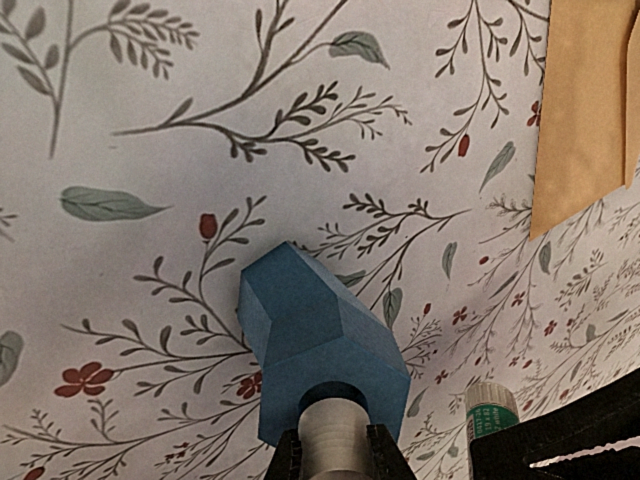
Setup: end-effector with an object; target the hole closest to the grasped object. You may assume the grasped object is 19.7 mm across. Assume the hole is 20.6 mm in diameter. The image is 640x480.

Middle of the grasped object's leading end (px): [334, 425]
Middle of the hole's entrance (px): [333, 410]
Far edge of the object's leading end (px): [336, 451]
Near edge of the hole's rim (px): [330, 381]
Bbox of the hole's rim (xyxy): [297, 381, 368, 439]
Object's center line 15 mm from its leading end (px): [337, 477]
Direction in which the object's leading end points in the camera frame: [-0.02, -0.35, 0.94]
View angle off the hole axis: 42 deg

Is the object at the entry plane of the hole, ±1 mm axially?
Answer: No
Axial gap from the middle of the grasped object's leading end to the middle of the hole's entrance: 4.9 mm
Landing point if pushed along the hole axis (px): [333, 412]

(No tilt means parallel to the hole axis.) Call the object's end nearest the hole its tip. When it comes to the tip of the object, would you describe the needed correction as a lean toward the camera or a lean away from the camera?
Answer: Away
